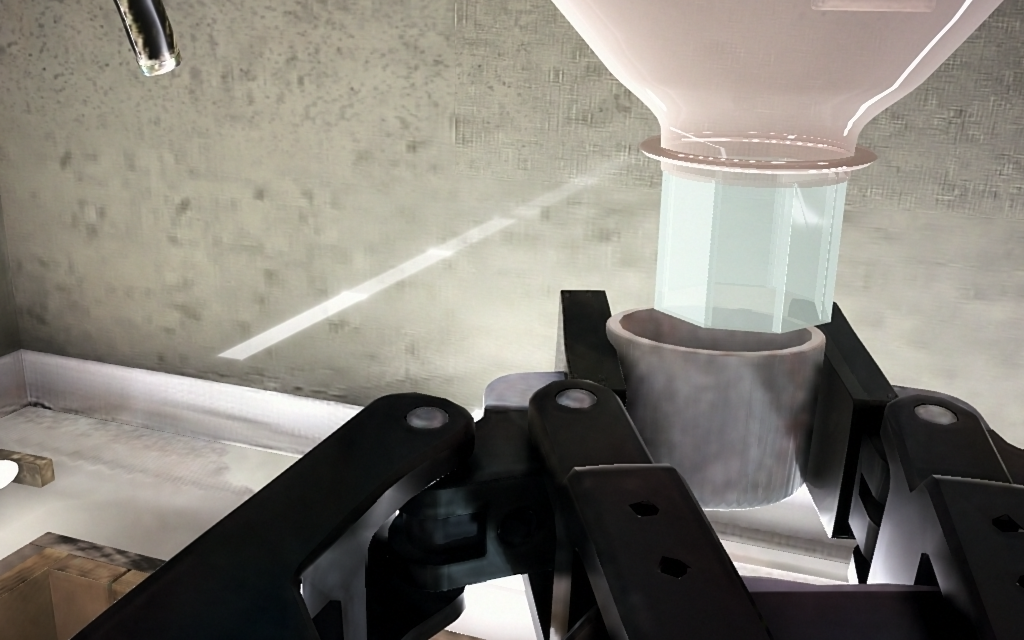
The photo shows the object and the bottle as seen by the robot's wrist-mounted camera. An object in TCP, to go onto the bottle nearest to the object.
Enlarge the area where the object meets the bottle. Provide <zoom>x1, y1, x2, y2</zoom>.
<zoom>560, 210, 910, 560</zoom>
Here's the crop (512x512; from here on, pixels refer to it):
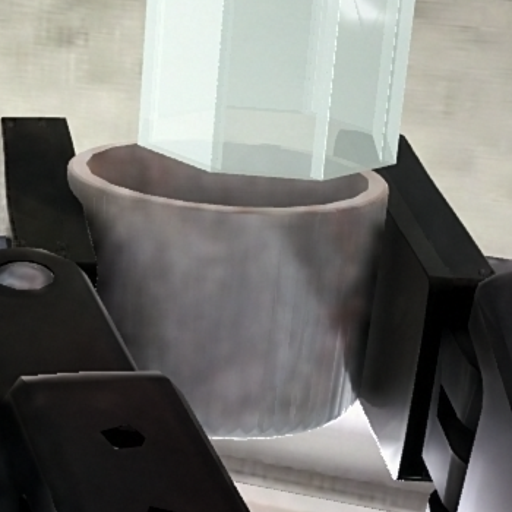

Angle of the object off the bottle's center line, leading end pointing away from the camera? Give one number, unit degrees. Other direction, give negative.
3.8

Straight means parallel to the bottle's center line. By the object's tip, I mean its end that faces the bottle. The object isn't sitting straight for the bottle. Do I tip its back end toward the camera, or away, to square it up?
Away

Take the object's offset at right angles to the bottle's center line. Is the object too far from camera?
No

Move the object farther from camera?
Yes

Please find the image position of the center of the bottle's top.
(263, 139)

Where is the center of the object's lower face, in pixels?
(226, 169)

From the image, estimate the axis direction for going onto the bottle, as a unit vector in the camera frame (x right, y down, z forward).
[0.02, -0.95, -0.30]

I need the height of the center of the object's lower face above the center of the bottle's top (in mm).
3 mm

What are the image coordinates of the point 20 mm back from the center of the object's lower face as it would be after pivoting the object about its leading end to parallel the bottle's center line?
(211, 349)

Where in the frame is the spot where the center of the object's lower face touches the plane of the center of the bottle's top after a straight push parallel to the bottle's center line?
(228, 142)
